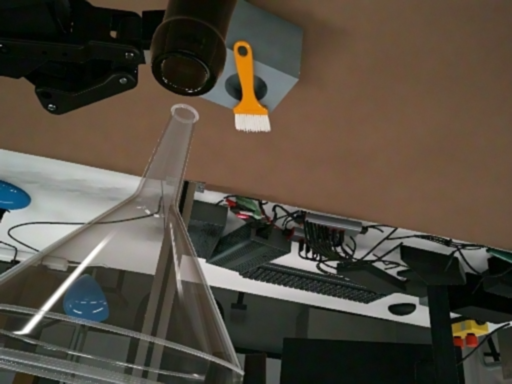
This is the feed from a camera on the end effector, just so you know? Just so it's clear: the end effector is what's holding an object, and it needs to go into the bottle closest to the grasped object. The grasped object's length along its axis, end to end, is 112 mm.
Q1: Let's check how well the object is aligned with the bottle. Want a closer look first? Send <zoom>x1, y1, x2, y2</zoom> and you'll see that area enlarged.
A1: <zoom>100, 20, 290, 210</zoom>
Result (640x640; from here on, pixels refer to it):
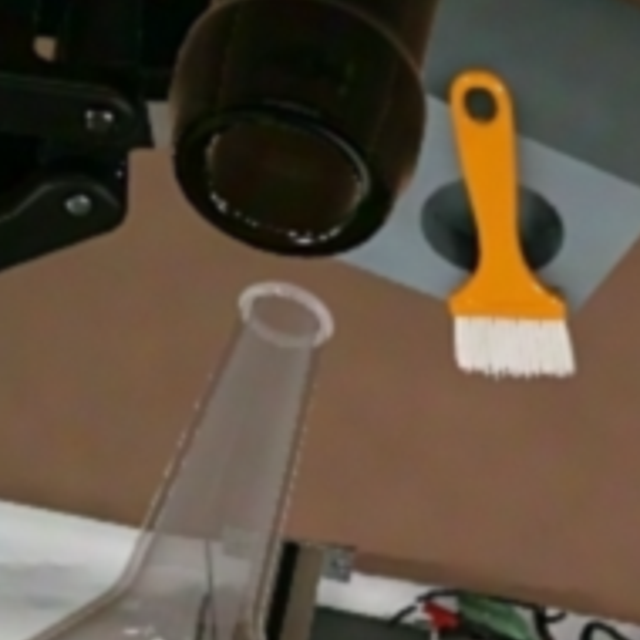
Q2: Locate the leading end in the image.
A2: (287, 310)
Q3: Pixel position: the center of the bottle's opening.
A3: (281, 185)
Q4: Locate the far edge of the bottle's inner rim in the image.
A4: (270, 234)
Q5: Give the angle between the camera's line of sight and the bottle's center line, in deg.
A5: 49°
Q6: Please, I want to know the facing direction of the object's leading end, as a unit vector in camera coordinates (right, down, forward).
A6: [0.19, -0.86, 0.48]
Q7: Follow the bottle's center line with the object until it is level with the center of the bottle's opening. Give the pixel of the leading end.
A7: (304, 238)
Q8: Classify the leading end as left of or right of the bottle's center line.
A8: right
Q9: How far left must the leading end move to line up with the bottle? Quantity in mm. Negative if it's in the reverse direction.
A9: 4.6
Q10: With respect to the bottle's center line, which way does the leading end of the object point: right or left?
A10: right
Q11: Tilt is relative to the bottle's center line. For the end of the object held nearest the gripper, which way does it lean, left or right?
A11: left
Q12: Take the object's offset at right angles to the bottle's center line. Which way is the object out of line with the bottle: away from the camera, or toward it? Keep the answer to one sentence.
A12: It is out of line away from the camera.
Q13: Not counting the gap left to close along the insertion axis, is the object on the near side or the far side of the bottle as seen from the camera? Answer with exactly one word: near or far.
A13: far
